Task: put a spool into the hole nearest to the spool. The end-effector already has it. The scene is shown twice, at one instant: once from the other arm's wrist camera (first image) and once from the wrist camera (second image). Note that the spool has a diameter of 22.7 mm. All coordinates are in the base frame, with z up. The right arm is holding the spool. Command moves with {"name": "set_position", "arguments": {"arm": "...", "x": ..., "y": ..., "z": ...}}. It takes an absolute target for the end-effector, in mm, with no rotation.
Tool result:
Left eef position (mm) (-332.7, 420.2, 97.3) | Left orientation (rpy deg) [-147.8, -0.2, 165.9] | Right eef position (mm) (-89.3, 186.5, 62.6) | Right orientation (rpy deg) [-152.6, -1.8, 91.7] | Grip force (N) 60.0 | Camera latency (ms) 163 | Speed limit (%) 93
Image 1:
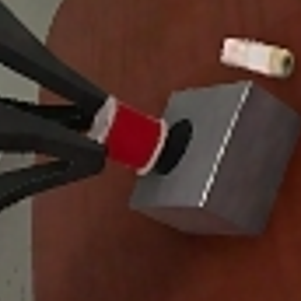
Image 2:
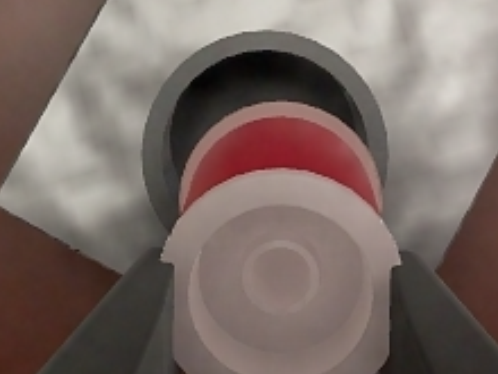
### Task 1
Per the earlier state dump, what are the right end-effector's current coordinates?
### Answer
(-89.3, 186.5, 62.6)
